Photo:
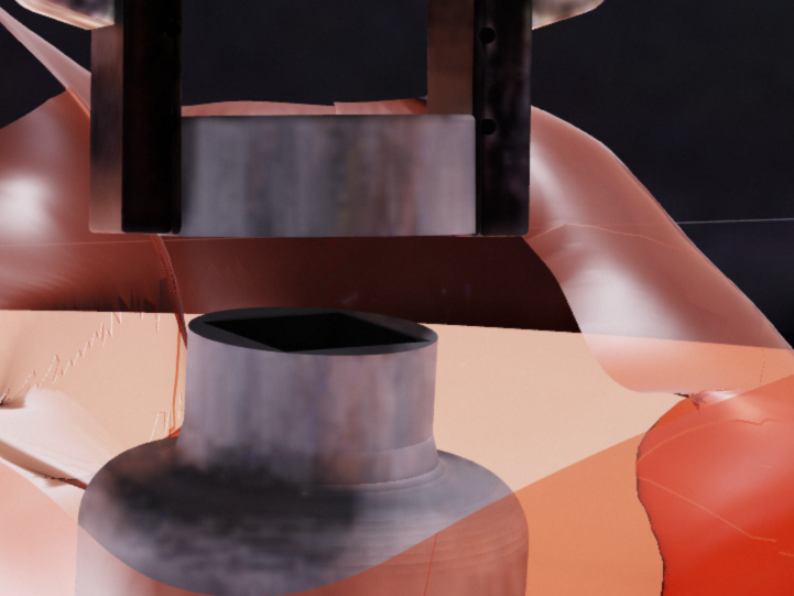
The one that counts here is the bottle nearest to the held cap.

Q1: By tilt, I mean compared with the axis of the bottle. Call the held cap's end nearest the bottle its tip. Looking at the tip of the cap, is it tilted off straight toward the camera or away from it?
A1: Toward
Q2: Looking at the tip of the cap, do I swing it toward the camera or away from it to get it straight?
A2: Away
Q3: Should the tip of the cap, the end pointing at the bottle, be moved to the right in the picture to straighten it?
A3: No
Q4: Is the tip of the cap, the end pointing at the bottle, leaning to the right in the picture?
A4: Yes
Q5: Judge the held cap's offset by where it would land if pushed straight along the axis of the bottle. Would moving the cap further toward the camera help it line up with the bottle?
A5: Yes
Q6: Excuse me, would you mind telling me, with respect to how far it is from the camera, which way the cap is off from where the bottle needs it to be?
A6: Too far from the camera
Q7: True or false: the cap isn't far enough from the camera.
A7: False
